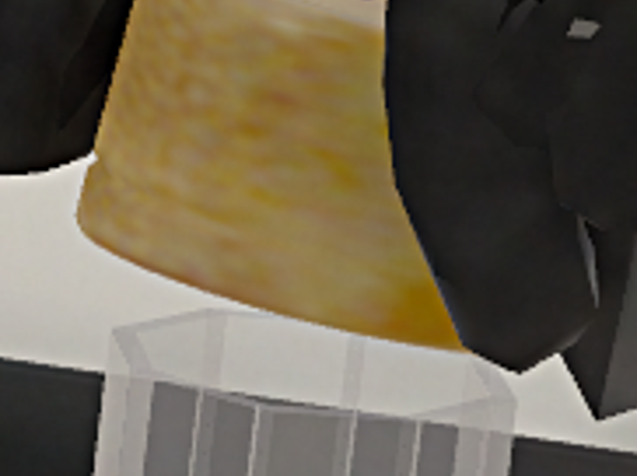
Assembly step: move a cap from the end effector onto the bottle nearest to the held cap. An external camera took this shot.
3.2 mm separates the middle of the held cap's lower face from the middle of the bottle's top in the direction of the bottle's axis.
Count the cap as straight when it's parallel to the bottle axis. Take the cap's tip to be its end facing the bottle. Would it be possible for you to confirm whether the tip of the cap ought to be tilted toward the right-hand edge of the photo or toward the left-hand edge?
It ought to be tilted toward the right-hand edge.

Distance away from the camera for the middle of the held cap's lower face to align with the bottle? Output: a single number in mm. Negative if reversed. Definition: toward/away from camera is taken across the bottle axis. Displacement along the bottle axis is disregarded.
-5.1

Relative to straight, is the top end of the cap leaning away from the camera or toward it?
It leans 6 degrees away from the camera.

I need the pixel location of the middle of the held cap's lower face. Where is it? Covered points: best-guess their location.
(319, 285)

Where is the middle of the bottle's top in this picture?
(311, 362)

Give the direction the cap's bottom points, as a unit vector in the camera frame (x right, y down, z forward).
[-0.25, 0.96, 0.13]

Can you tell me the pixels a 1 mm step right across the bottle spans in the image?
17.6

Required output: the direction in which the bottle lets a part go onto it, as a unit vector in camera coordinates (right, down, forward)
[-0.13, 0.96, 0.23]

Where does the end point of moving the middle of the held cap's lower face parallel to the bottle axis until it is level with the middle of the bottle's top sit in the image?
(312, 339)

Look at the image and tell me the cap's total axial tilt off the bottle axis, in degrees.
9 deg
